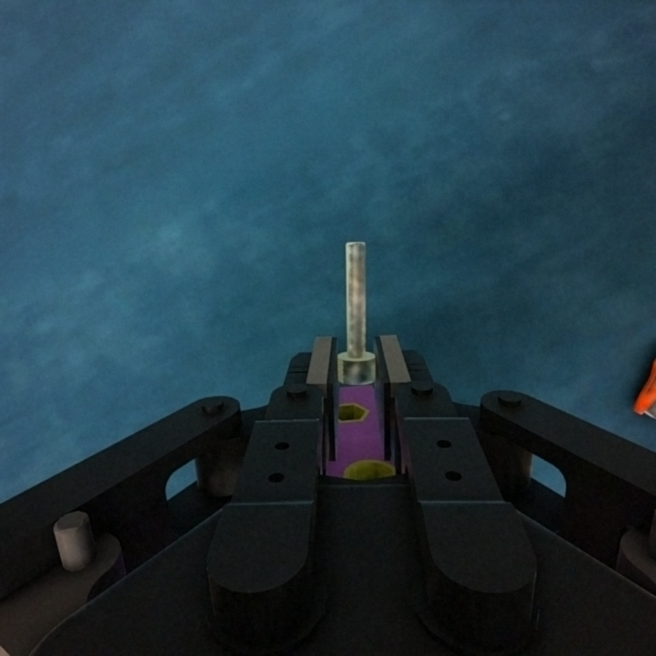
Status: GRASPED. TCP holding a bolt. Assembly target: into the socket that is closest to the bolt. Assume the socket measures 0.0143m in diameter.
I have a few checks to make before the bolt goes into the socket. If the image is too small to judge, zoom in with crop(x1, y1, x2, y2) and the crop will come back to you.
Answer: crop(200, 250, 510, 560)
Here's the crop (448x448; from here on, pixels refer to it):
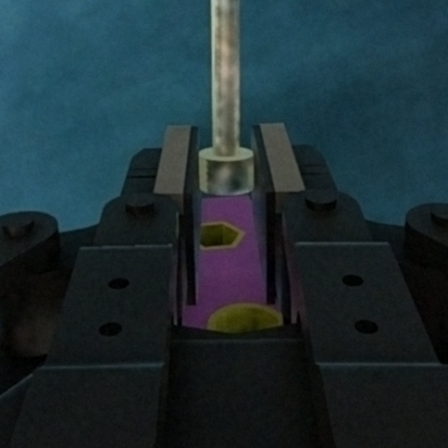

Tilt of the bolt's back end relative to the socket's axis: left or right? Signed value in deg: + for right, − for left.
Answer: -0.2

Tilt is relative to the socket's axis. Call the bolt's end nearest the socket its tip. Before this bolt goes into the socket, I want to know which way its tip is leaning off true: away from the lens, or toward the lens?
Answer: Toward the lens

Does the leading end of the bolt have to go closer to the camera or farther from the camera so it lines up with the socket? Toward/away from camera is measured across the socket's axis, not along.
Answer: closer

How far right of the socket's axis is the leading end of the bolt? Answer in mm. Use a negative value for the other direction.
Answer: -4.6

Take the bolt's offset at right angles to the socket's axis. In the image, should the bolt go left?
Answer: No
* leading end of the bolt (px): (226, 187)
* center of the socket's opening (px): (247, 325)
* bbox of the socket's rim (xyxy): [215, 307, 280, 345]
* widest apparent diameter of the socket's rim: 66 px
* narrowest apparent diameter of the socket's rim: 38 px
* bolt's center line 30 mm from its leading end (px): (225, 47)
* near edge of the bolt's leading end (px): (225, 196)
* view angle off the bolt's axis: 72.4 deg
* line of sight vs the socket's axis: 55.7 deg

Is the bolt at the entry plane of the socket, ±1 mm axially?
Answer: no
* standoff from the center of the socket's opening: 30.8 mm
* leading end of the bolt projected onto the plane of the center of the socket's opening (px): (227, 312)
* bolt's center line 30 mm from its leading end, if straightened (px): (225, 50)
